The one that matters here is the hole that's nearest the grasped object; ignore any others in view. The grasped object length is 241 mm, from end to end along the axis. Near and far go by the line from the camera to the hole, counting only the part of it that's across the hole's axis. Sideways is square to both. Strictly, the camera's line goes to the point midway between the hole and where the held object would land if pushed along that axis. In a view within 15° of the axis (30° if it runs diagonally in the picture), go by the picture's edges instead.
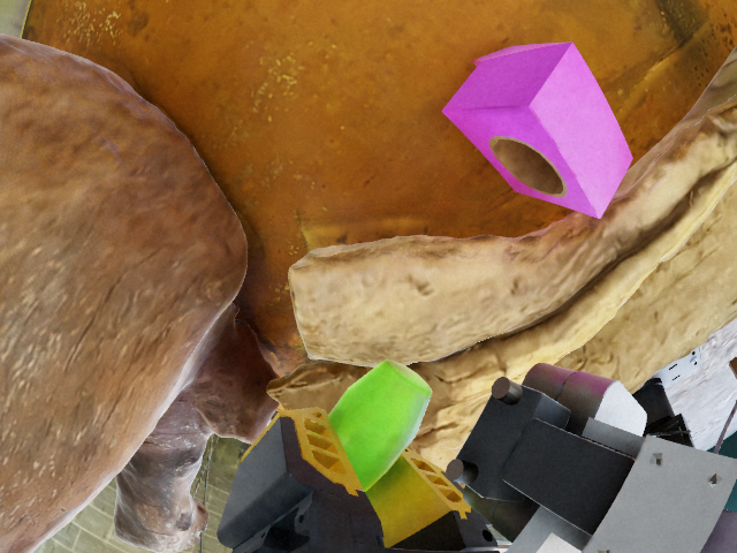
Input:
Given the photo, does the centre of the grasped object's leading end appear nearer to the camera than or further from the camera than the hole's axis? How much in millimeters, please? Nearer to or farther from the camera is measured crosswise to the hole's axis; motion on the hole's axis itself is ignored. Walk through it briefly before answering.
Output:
Leading end at (409, 374), hole at (527, 167)
Gap along the axis ≈ 104.2 mm
Pushed straight in, it lands at (560, 172)
Its miss has a component of 15.5 px nearer to the camera
Scale that way ≈ 0.89 px/mm
Offset = 15.5 / 0.89 = 17.4 mm
Answer: 17.4 mm nearer
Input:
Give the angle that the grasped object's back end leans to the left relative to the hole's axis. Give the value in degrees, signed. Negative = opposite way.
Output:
-5
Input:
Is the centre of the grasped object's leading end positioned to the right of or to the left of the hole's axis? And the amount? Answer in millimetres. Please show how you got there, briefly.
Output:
Leading end at (409, 374), hole at (527, 167)
Gap along the axis ≈ 104.2 mm
Pushed straight in, it lands at (560, 172)
Its miss has a component of 30.1 px to the right
Scale that way ≈ 2.28 px/mm
Offset = 30.1 / 2.28 = 13.2 mm
Answer: 13.2 mm right
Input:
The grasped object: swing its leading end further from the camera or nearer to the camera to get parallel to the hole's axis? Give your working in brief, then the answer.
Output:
If it were straight, the grasped object would be seen about 108° from end-on
It's seen about 101° from end-on
Its back end leans 108 - 101 = 7° nearer to the camera, so its leading end points further from the camera
Answer: nearer
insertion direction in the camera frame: [0.59, -0.79, -0.15]
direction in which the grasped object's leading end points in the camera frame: [0.55, -0.84, -0.03]
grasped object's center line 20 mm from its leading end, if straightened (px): (380, 407)
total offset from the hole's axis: 21.9 mm
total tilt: 8°
